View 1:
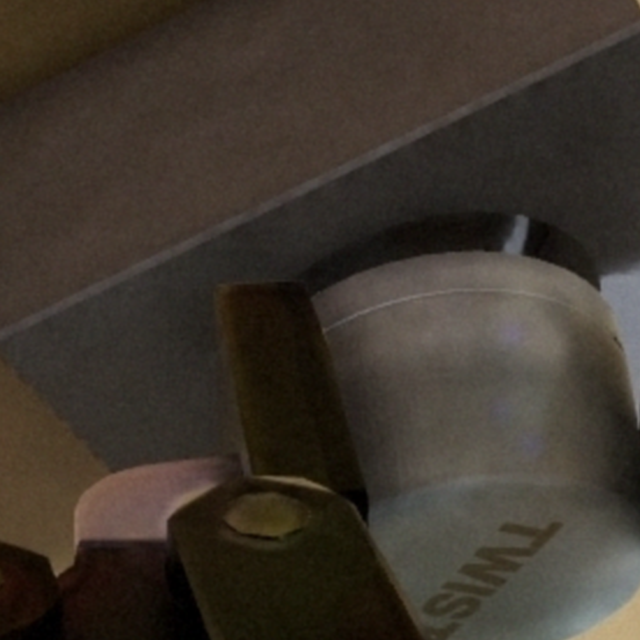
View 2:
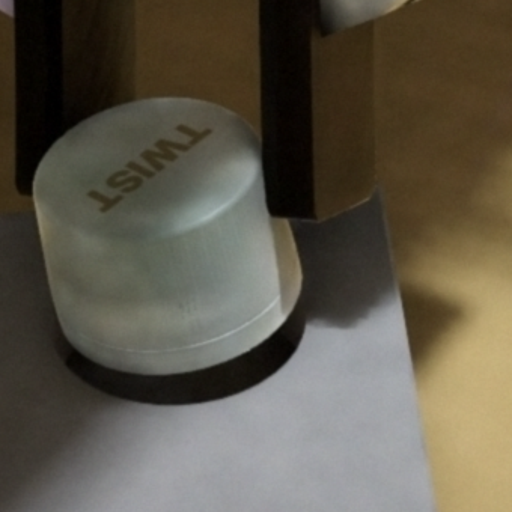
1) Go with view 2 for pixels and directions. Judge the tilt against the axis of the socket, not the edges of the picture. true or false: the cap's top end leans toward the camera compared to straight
false

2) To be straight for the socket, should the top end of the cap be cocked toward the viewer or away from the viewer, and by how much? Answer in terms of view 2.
Toward the viewer, 2°

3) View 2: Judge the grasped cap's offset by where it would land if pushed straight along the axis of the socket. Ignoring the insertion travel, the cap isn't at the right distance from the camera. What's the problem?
It's too far from the camera.

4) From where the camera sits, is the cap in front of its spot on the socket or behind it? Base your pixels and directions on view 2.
behind

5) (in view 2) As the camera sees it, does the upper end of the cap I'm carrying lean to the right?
No
